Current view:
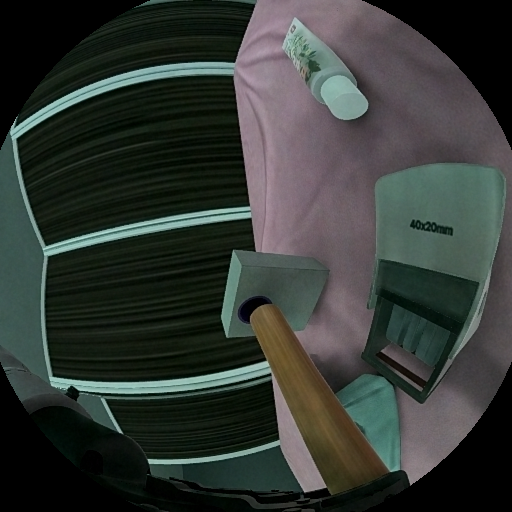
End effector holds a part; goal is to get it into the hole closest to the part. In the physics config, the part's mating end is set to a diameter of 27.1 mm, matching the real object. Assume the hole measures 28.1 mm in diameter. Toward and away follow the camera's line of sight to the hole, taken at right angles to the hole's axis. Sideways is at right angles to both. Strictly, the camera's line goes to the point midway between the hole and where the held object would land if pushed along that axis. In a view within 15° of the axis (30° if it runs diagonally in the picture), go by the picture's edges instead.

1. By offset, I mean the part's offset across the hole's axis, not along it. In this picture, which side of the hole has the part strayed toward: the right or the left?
It has strayed toward the right.

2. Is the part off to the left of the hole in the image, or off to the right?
It's off to the right.

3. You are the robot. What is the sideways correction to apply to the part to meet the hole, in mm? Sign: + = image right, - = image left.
-5 mm

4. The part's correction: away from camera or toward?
Away from the camera.

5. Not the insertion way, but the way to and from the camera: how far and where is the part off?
2 mm too close to the camera

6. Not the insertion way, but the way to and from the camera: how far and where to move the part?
2 mm farther from the camera
